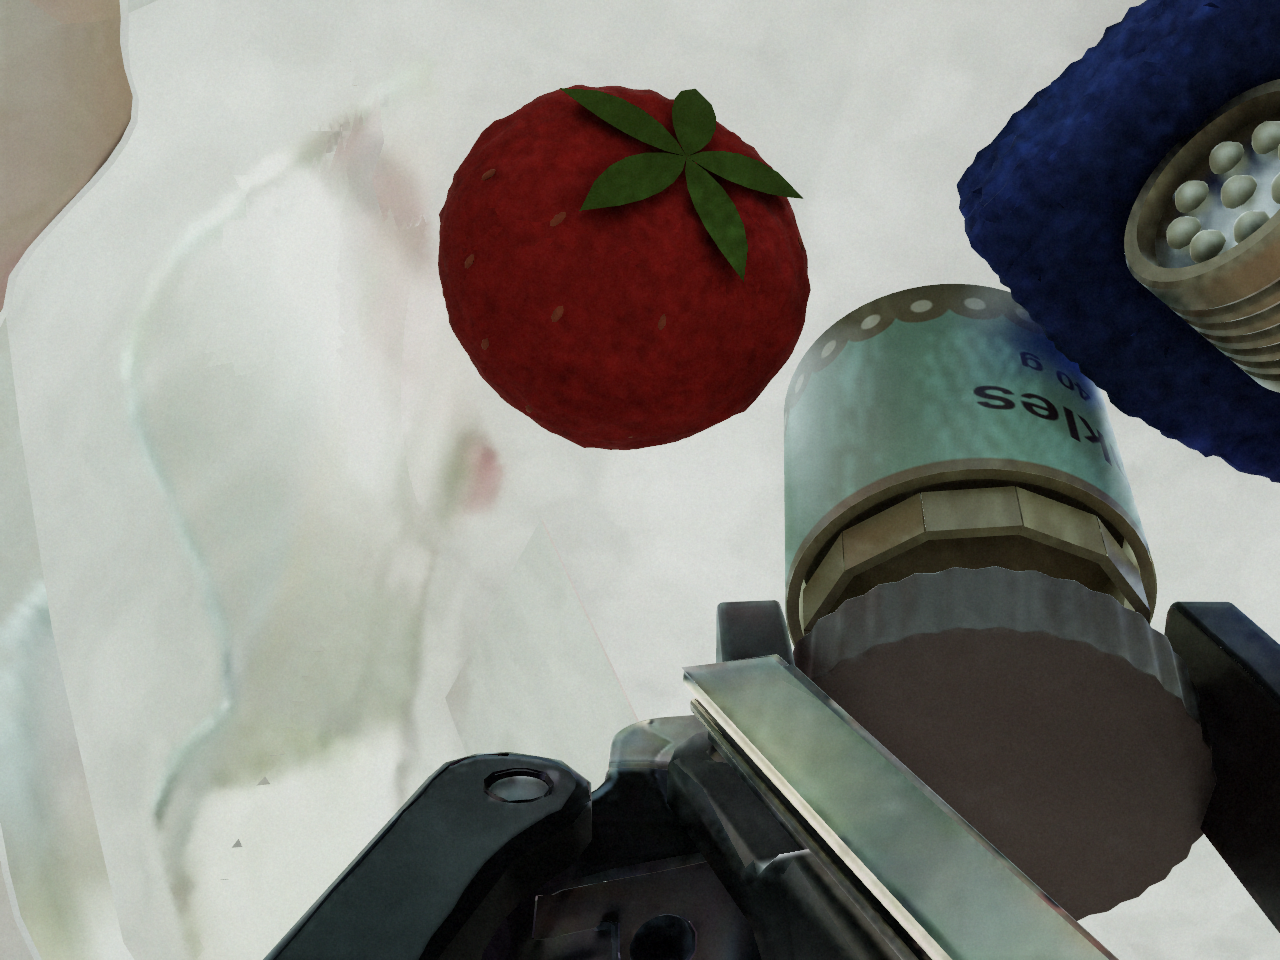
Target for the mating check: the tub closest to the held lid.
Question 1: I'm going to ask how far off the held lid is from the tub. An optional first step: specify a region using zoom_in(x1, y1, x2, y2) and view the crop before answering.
zoom_in(610, 290, 1280, 960)
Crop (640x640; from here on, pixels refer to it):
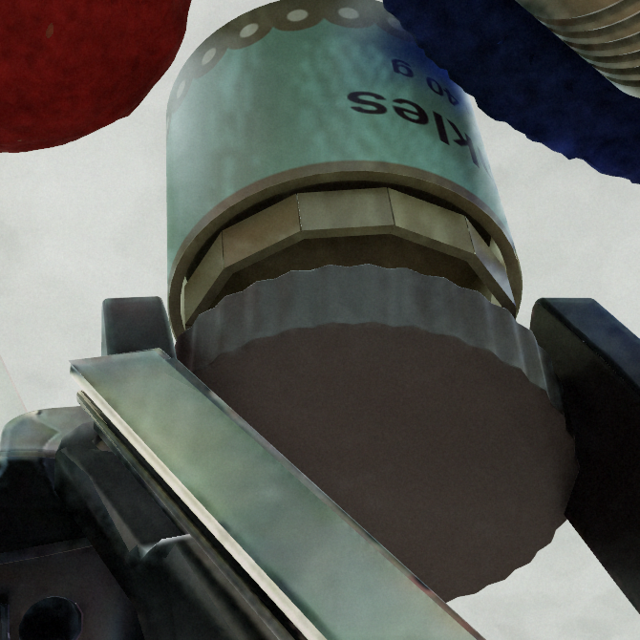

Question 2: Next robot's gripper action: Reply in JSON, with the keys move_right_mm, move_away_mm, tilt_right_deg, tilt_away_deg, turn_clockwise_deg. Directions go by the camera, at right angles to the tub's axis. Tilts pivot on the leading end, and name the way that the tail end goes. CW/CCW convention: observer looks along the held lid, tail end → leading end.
{"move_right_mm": 0.7, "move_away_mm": 2.0, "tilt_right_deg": 3, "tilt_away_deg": 5, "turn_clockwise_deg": 0}

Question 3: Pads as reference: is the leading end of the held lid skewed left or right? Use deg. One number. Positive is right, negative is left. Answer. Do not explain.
8.5

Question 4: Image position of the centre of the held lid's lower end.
(352, 419)

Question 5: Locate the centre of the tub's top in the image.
(347, 347)

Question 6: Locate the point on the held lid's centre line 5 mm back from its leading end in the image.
(354, 449)

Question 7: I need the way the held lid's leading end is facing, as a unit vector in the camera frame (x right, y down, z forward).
[0.15, -0.58, 0.80]

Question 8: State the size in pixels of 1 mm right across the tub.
7.9

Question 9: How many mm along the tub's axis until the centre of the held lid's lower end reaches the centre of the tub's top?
13.6 mm

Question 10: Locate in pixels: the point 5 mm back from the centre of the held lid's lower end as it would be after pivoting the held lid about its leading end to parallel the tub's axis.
(357, 452)

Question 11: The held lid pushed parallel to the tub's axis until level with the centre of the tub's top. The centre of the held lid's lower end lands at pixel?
(340, 337)

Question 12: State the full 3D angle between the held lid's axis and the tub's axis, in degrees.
6.2°
